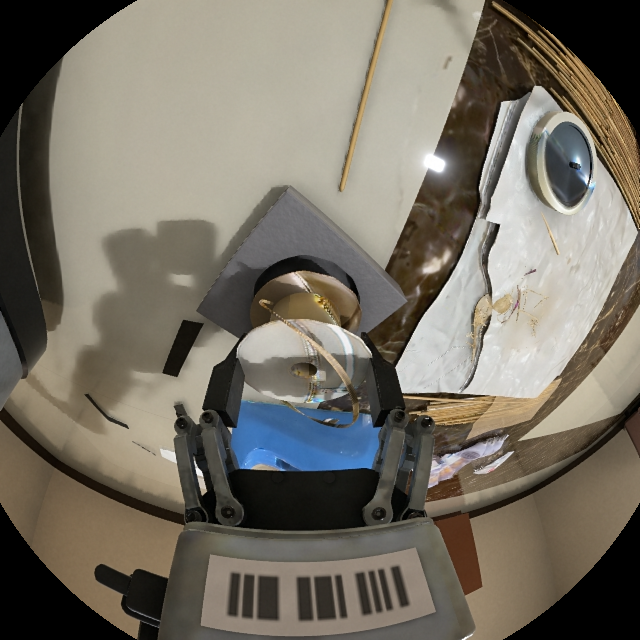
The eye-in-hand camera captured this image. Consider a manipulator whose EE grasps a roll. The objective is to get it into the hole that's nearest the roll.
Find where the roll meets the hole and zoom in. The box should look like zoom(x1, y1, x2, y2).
zoom(200, 210, 440, 450)
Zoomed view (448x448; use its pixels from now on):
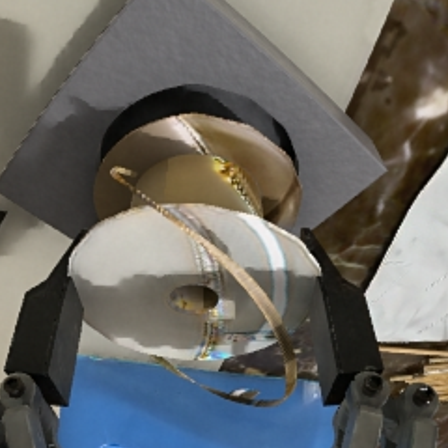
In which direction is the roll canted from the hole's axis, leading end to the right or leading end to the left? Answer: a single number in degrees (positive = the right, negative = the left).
-1
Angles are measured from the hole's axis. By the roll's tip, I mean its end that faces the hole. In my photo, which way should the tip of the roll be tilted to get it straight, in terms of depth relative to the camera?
Away from the camera
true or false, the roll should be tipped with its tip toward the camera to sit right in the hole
false
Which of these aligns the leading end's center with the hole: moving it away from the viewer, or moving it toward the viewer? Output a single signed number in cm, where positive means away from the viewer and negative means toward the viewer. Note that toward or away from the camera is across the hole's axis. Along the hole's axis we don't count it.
-0.04
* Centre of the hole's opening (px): (196, 179)
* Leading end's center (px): (197, 203)
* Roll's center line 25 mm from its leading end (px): (196, 255)
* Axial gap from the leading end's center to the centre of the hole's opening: 1.47 cm
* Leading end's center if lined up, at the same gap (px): (195, 202)
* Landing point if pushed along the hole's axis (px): (198, 180)
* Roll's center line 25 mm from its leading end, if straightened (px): (196, 250)
